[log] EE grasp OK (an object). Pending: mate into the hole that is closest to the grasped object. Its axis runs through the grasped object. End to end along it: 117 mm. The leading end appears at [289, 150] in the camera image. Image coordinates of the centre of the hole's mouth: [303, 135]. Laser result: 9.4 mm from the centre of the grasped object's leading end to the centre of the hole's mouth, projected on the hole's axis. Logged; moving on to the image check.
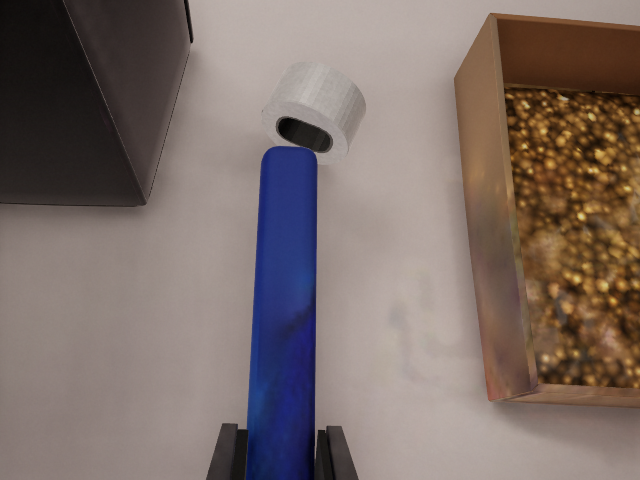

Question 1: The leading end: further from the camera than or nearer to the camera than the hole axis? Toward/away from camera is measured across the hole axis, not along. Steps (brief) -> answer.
Leading end at [289, 150], hole at [303, 135]
Gap along the axis ≈ 9.4 mm
Pushed straight in, it lands at [300, 129]
Its miss has a component of 3.6 px nearer to the camera
Scale that way ≈ 1.56 px/mm
Offset = 3.6 / 1.56 = 2.3 mm
Answer: Nearer
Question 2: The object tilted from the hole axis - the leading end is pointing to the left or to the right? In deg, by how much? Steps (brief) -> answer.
Leading end at [289, 150]
50 mm back along its center line: [284, 292]
If it were straight, that would be at [224, 278]
The difference has a component of 60.1 px to the right
At about 3.29 px/mm, that's 60.1 / 3.29 = 18.3 mm
Its rear end leans asin(18.3 / 50) = 21° that way, so its leading end points to the left
Answer: Left, 21°
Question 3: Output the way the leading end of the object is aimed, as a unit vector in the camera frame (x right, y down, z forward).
[0.01, -0.93, 0.36]
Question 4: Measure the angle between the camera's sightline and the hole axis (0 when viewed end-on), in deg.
58°
